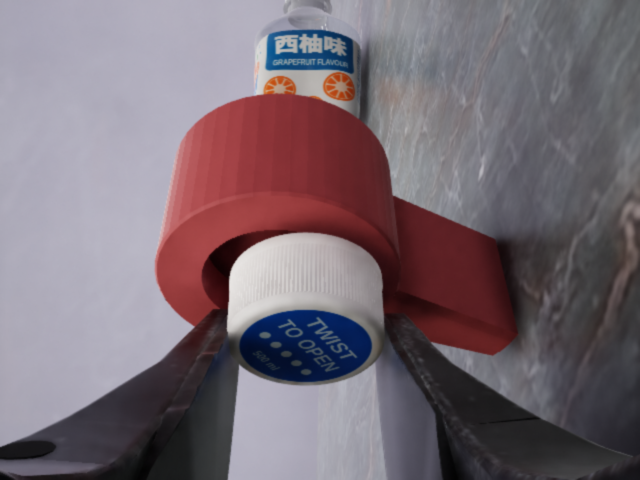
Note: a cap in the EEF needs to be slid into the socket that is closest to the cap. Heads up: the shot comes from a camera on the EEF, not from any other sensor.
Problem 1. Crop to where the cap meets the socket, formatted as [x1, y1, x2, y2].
[170, 100, 550, 480]
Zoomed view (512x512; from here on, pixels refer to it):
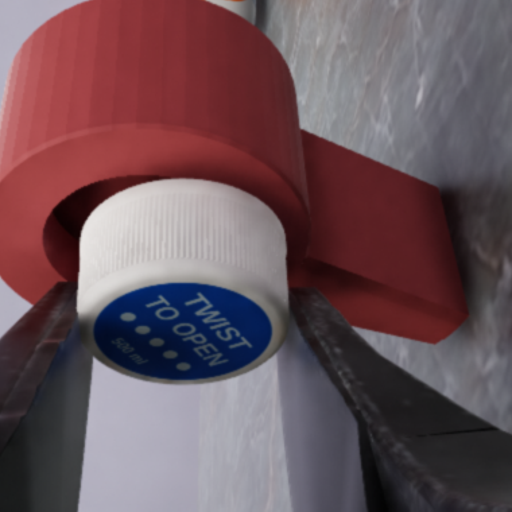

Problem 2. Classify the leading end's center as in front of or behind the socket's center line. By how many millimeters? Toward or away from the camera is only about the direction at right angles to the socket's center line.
3.1 mm in front

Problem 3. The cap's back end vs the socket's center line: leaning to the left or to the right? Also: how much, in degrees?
0°

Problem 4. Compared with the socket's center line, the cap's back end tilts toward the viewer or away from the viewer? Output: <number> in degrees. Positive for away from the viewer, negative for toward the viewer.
1

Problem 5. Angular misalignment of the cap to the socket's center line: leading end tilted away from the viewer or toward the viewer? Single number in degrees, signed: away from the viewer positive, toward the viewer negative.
-1
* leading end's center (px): (183, 246)
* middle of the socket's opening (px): (146, 245)
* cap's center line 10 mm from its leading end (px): (183, 301)
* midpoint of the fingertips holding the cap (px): (186, 260)
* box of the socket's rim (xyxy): [42, 175, 249, 305]
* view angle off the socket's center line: 51°
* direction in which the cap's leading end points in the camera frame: [-0.01, -0.75, 0.66]
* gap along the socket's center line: 2.4 mm
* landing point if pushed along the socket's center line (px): (183, 233)
